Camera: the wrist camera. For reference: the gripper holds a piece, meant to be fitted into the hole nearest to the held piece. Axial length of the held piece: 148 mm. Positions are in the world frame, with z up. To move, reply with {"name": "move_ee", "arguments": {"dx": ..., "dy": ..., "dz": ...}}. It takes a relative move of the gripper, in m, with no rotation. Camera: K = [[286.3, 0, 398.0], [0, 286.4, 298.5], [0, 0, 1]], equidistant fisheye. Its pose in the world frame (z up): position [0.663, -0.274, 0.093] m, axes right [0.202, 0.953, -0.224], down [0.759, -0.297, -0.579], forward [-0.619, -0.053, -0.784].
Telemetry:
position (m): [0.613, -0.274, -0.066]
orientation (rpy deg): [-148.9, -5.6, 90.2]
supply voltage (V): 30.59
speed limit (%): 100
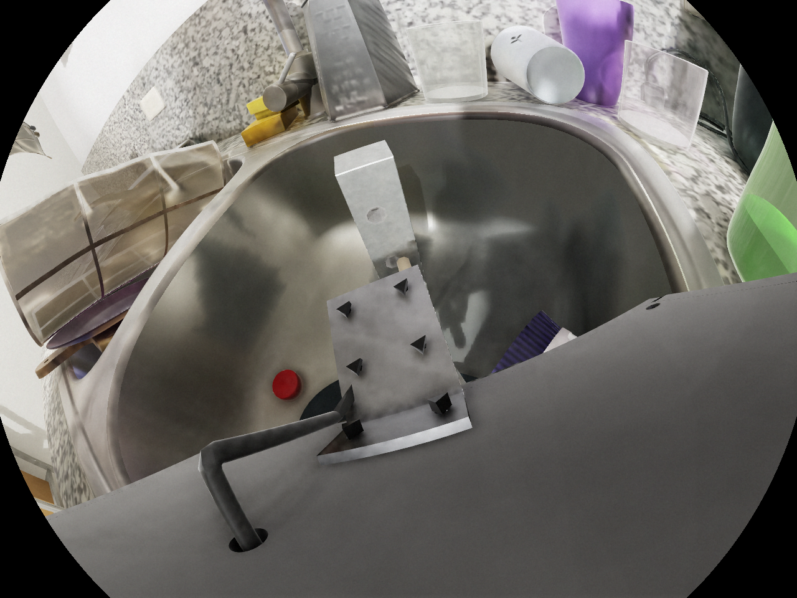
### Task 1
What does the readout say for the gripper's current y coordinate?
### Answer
-0.274
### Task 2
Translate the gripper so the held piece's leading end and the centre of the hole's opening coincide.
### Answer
{"name": "move_ee", "arguments": {"dx": -0.005, "dy": -0.008, "dz": -0.002}}
